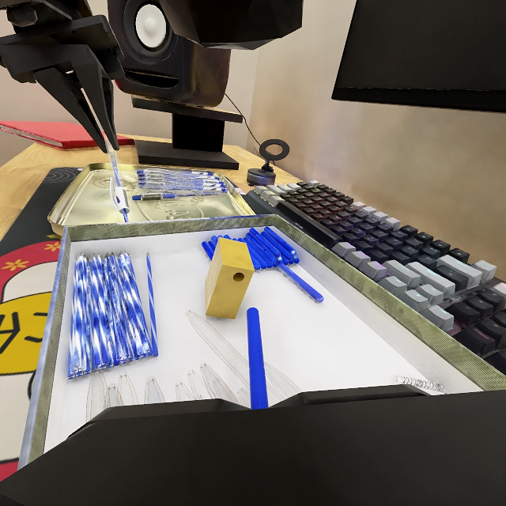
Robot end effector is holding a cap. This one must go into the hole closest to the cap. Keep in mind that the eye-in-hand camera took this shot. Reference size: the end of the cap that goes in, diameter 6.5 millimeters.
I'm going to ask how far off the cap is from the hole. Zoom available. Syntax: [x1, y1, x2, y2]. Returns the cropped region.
[160, 210, 310, 360]
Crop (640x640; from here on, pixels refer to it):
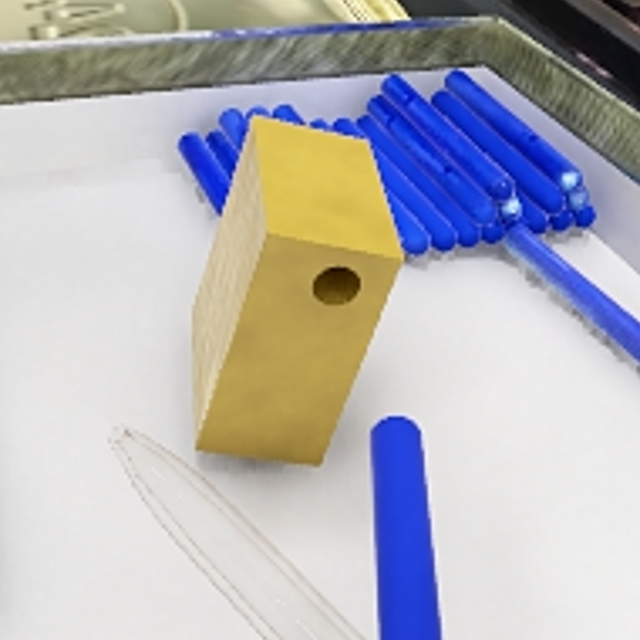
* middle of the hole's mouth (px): (336, 286)
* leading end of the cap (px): (395, 433)
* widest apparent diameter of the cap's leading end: 53 px
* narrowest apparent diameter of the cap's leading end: 39 px
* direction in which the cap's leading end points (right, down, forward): [-0.05, -0.51, 0.86]
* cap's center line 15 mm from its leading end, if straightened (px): (417, 527)
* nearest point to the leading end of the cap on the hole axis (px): (370, 449)
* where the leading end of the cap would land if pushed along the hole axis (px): (356, 272)
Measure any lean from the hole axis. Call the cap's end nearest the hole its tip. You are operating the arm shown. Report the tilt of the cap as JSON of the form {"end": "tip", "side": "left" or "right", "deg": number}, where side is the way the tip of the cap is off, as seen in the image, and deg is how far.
{"end": "tip", "side": "right", "deg": 7}
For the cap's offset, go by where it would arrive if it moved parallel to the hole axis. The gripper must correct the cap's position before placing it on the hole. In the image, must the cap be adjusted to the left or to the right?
To the left
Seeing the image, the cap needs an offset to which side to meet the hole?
The left
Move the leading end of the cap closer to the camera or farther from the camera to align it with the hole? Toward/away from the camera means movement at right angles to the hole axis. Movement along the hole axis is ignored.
farther
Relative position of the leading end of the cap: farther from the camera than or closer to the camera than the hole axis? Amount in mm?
1.7 mm closer
